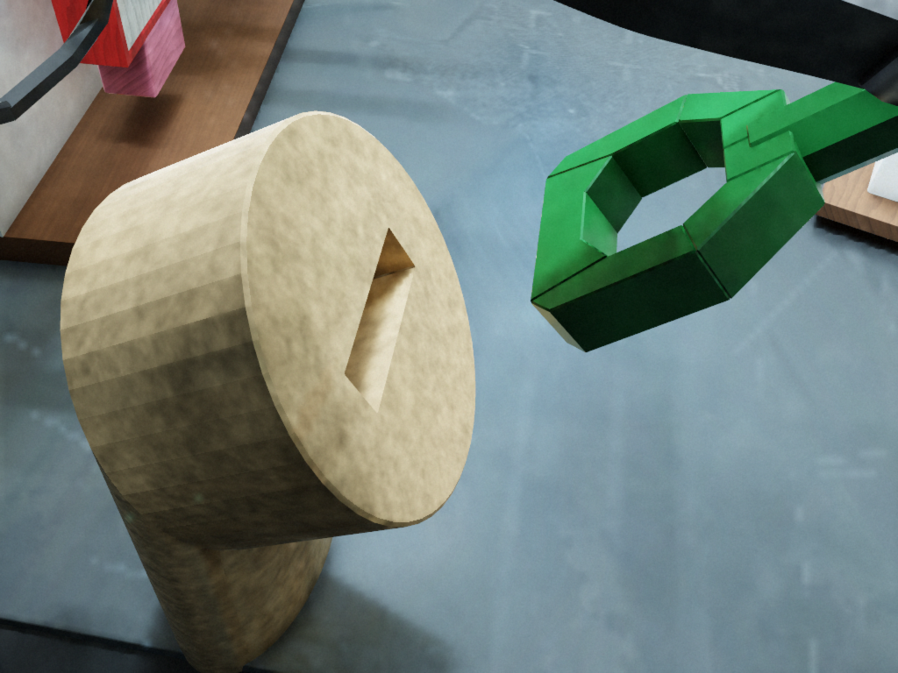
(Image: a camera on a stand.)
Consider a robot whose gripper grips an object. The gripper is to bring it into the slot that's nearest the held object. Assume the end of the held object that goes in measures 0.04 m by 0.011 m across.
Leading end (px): [555, 256]
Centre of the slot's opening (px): [383, 314]
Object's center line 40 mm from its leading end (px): [783, 154]
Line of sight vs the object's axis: 66°
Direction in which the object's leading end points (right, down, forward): [-0.78, 0.33, 0.54]

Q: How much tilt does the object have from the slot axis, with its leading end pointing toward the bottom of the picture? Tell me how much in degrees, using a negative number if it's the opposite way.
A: +8

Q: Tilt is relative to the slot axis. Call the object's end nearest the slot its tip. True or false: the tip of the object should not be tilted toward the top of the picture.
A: False

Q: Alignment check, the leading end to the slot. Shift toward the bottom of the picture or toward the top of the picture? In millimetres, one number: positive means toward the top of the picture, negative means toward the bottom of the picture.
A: -2

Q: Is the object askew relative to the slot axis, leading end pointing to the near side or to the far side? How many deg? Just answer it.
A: Far side, 7°

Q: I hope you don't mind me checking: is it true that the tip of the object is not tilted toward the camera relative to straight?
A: Yes

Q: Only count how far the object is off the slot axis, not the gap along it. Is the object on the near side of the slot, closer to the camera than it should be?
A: Yes

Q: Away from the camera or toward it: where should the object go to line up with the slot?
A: Away from it
